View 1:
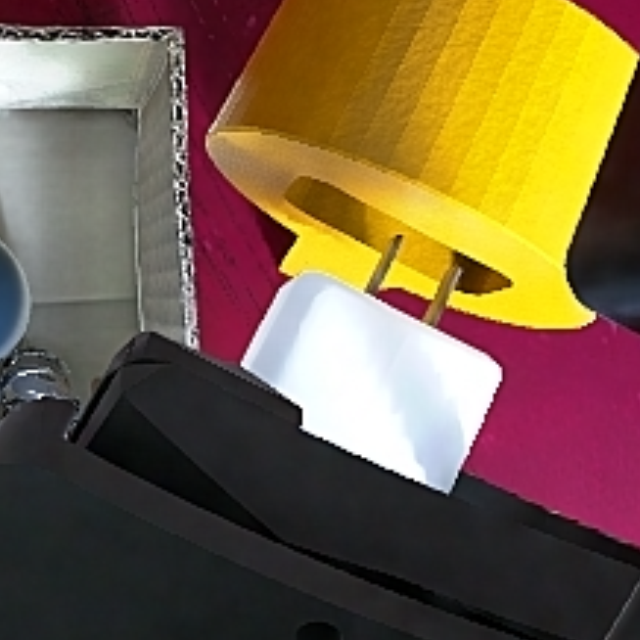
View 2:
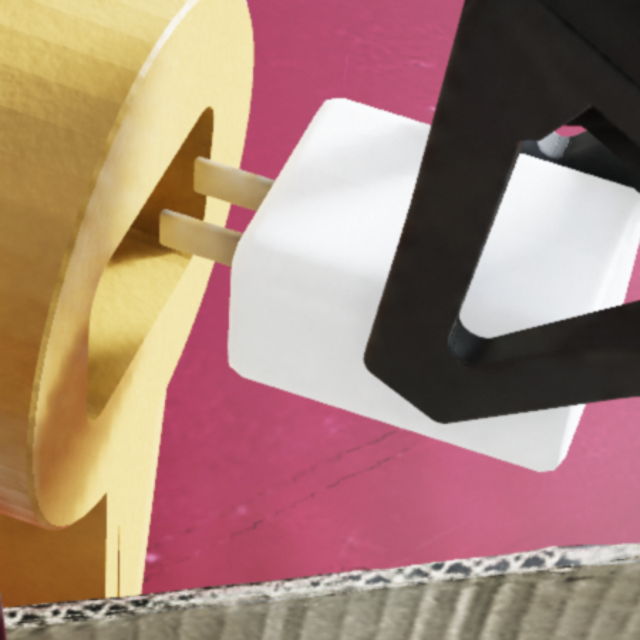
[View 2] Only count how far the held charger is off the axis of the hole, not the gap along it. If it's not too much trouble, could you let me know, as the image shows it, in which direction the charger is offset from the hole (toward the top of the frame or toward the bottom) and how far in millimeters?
Toward the top of the frame, 9.9 mm
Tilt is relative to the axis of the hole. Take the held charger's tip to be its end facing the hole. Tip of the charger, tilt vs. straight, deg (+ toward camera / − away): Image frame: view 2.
-3°
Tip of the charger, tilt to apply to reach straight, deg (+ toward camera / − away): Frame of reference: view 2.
3°
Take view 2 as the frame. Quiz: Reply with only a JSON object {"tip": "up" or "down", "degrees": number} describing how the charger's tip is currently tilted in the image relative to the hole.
{"tip": "down", "degrees": 2}
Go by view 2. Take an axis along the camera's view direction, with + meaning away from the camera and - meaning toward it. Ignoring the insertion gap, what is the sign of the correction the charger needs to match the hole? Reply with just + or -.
+
